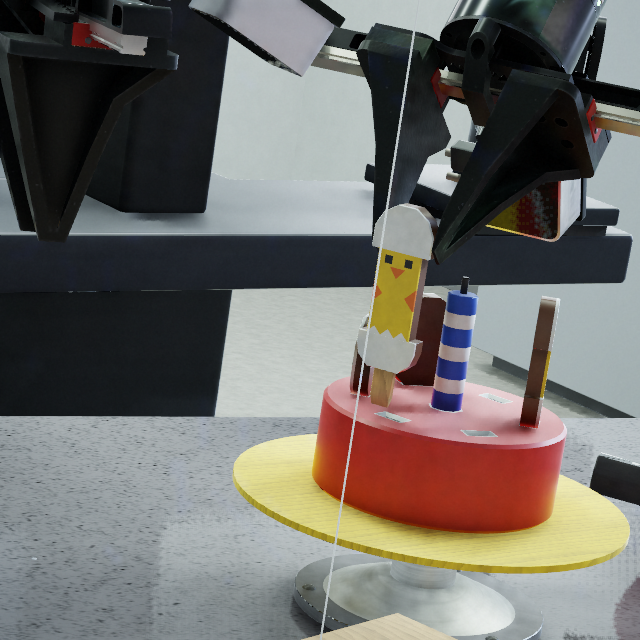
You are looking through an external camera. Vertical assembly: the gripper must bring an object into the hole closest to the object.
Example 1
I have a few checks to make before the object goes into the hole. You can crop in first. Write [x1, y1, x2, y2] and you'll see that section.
[320, 320, 450, 450]
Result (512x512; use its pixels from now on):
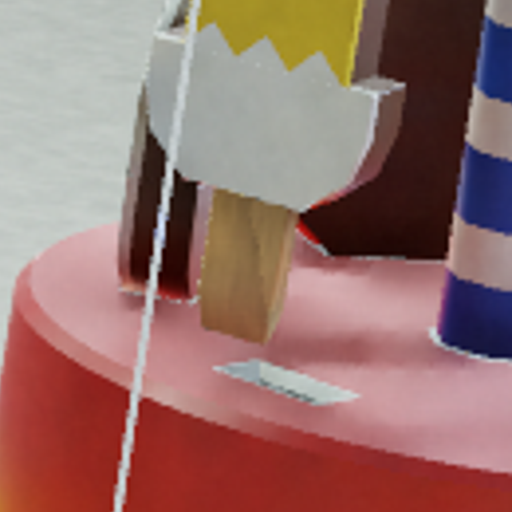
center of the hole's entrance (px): x=286, y=382
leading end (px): x=234, y=336
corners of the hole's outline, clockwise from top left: x=225, y=369, x=260, y=363, x=348, y=395, x=313, y=401
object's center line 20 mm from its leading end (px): x=264, y=152
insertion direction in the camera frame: [-0.14, 0.96, 0.22]
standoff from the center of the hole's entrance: 4 mm
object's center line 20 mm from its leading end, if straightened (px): x=263, y=151
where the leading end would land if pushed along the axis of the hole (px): x=228, y=374
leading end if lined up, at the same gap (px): x=292, y=344

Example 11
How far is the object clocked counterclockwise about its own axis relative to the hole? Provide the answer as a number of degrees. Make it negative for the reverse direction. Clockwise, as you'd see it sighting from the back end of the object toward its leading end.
12

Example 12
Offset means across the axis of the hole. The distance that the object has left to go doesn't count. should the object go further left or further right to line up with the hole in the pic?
further right

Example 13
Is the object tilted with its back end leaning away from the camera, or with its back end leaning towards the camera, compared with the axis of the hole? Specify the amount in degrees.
1 deg towards
